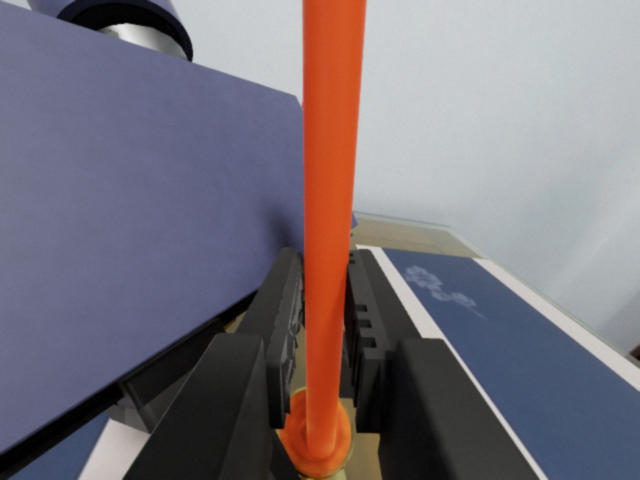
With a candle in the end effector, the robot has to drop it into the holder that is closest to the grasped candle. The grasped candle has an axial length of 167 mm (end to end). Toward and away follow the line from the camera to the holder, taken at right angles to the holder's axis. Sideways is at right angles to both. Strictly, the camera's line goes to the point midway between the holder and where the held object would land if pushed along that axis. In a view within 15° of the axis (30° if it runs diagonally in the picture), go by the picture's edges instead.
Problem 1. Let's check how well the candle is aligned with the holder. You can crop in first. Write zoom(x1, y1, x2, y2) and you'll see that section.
zoom(260, 320, 420, 480)
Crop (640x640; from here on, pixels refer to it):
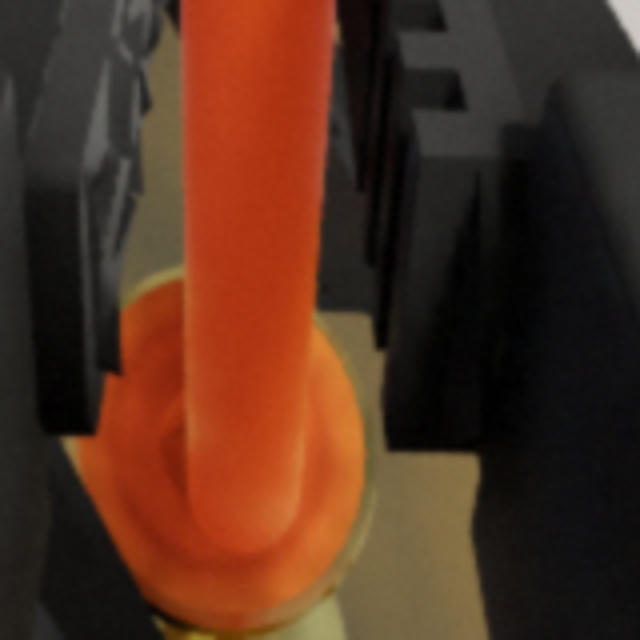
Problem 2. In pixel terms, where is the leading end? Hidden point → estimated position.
(243, 488)
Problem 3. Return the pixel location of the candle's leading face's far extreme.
(265, 430)
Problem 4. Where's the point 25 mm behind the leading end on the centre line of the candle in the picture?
(248, 344)
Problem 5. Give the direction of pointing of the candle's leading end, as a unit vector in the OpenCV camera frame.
[-0.01, 0.90, 0.44]
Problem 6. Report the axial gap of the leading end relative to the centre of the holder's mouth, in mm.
1
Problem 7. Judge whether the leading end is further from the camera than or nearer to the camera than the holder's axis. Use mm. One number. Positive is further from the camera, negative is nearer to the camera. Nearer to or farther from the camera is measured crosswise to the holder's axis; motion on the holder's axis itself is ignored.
-5
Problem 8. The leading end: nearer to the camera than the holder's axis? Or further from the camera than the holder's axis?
nearer
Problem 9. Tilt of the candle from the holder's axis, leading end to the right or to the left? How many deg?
11° right
